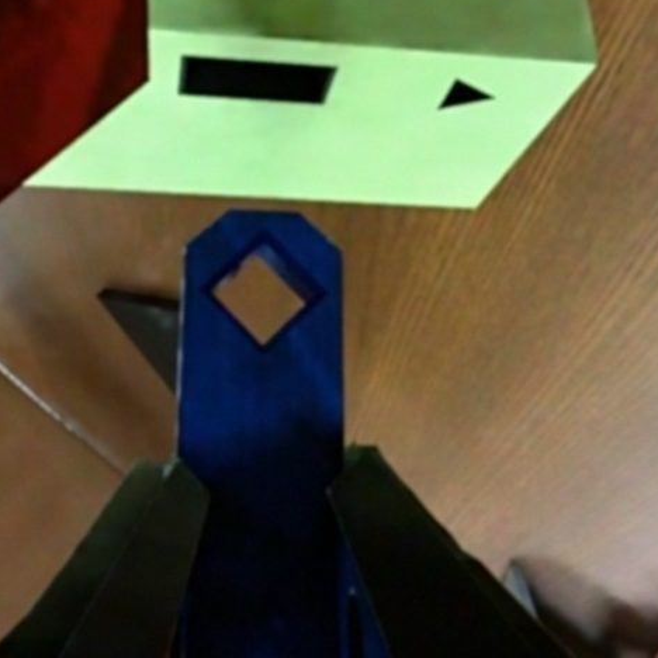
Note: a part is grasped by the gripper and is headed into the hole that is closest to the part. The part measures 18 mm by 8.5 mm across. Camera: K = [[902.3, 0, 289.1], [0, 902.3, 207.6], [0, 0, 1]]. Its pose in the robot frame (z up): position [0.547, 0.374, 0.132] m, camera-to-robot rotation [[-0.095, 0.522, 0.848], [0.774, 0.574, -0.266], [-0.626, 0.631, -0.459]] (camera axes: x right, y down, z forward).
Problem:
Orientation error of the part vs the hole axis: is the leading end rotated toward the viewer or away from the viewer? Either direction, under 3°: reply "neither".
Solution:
Toward

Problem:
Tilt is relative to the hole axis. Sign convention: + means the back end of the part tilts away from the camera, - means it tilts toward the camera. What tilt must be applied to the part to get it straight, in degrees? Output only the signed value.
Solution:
-7.6

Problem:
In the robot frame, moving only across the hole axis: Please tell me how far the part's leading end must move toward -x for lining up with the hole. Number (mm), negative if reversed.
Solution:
-3.3

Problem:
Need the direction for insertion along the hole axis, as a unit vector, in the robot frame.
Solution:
[-0.13, -0.65, -0.75]

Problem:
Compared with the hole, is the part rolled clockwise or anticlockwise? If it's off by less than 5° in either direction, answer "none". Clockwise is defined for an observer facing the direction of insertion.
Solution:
none

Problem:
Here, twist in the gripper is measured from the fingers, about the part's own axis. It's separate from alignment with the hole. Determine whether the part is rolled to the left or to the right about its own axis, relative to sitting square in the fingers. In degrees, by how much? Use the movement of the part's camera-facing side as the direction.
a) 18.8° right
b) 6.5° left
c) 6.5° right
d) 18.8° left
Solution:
c

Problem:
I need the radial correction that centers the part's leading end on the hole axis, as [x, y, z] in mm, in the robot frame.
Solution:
[3.3, -0.5, -0.1]

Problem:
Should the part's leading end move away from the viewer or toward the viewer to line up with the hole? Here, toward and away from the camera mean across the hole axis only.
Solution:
Away

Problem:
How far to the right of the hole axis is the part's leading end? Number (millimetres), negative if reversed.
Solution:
0.5
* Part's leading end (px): (261, 219)
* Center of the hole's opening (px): (256, 81)
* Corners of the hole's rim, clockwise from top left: (187, 56), (332, 67), (318, 103), (183, 94)
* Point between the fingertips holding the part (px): (265, 489)
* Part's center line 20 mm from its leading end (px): (258, 389)
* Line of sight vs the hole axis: 57.7°
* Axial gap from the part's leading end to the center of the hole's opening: 21.5 mm
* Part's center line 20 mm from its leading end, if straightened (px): (262, 385)
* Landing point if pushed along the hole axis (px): (260, 67)
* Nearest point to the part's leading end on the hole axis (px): (256, 230)
